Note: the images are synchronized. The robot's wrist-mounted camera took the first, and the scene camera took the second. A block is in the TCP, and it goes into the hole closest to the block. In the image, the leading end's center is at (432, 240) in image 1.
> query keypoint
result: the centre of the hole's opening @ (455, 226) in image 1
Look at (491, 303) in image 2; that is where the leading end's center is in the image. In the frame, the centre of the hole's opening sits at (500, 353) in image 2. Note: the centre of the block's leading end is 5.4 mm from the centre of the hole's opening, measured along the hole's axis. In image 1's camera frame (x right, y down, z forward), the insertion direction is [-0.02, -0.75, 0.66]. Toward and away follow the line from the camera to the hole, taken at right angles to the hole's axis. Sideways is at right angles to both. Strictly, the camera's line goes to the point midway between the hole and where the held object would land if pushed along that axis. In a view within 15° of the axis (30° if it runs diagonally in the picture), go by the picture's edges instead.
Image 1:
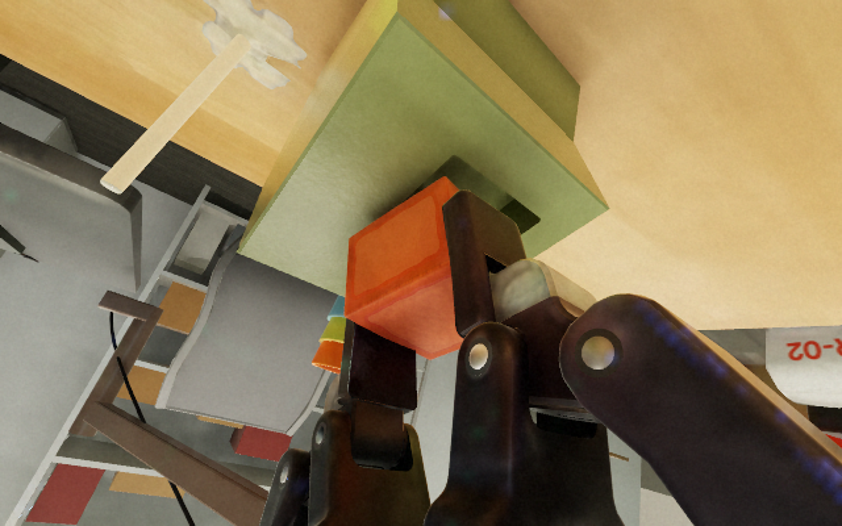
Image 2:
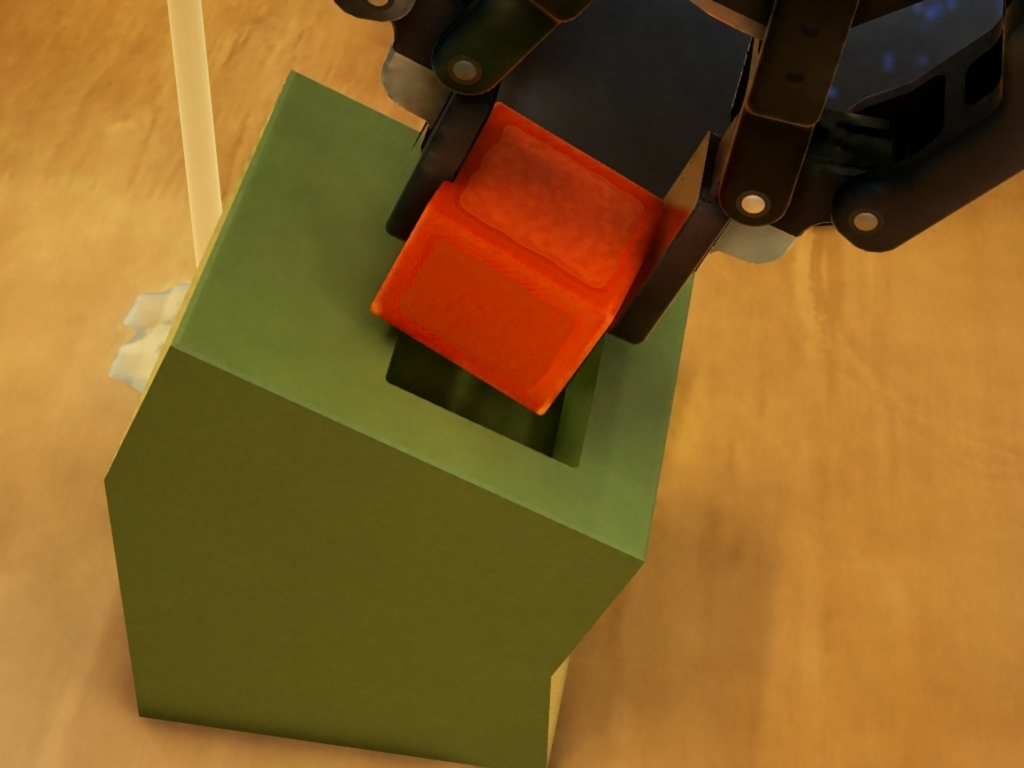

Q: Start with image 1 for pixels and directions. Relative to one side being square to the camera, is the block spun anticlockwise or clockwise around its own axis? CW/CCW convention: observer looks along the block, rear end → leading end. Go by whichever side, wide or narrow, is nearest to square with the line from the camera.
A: Anticlockwise

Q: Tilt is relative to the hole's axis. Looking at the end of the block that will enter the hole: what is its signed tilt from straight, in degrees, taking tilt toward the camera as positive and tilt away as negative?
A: 3°

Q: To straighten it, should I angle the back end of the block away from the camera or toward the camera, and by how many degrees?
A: Toward the camera, 3 degrees

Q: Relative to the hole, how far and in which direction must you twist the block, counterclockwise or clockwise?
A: Twist it 10° counterclockwise.

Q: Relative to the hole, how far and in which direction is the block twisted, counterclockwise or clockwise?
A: It's twisted 10° clockwise.

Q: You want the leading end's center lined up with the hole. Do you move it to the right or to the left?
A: Right

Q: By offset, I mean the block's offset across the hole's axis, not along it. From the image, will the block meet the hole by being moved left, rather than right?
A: No

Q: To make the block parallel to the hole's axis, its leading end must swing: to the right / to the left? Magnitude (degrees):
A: 1° right

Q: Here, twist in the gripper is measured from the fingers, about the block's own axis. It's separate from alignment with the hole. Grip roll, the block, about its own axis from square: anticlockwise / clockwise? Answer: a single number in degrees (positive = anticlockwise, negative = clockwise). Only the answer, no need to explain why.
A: -11
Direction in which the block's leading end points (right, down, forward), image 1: [-0.05, -0.78, 0.62]
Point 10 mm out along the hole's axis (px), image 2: (523, 318)
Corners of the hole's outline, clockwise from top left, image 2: (427, 242), (608, 328), (578, 470), (382, 380)
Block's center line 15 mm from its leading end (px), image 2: (523, 252)
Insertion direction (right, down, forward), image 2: [-0.42, 0.62, 0.67]
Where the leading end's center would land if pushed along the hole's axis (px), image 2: (480, 321)
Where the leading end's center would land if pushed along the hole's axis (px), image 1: (432, 228)
